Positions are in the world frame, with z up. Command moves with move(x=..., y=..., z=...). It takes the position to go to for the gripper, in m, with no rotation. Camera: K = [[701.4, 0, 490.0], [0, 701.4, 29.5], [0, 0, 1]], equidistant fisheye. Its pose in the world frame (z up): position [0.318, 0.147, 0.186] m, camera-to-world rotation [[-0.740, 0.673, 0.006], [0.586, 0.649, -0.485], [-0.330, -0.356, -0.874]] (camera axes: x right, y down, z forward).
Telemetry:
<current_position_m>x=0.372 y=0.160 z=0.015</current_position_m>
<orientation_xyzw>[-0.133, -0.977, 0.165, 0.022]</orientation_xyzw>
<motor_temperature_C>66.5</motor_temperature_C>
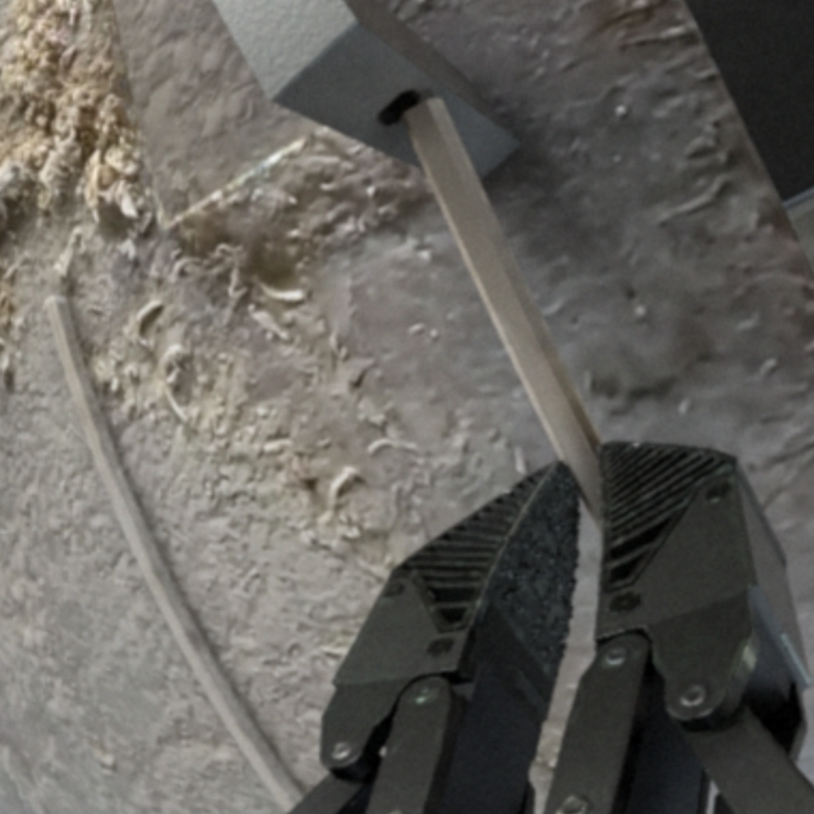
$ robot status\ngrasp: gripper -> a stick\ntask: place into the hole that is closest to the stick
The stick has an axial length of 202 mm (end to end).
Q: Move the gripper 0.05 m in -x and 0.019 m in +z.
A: move(x=0.322, y=0.160, z=0.034)

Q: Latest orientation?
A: [-0.133, -0.977, 0.165, 0.022]
